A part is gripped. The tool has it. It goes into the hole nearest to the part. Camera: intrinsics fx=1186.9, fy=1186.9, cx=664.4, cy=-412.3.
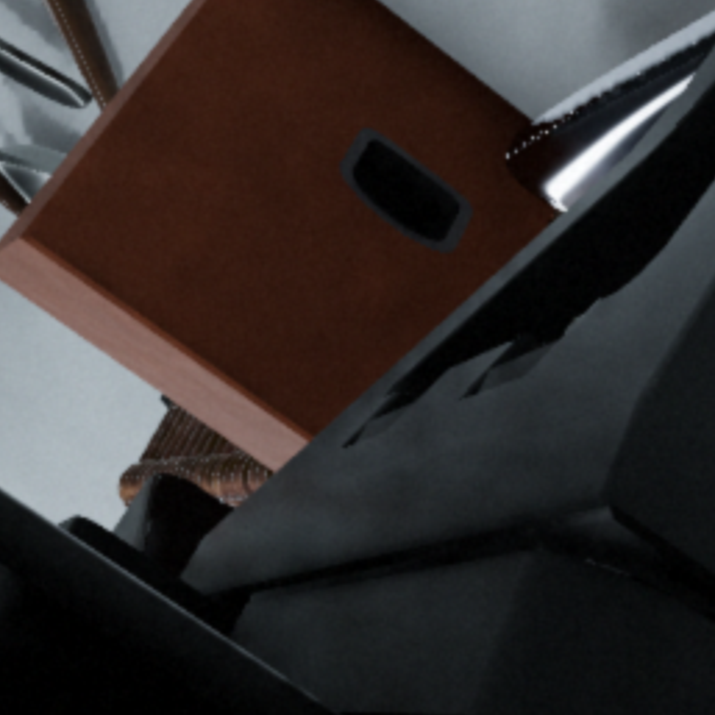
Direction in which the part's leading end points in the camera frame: [-0.51, 0.60, 0.62]
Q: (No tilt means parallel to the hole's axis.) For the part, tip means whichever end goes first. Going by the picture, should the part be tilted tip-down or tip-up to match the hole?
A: tip-up
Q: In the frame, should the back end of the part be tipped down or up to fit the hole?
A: down
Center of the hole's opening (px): [405, 193]
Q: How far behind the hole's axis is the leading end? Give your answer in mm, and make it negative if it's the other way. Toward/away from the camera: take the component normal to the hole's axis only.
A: 6.6
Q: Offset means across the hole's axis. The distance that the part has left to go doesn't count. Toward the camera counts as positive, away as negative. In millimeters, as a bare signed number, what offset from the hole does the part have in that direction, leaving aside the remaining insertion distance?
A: -6.6
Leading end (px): [535, 187]
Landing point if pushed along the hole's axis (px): [449, 217]
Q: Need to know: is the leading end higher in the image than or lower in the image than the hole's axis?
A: Lower
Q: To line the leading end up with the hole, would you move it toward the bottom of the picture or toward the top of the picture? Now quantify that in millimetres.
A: 6.0 mm up
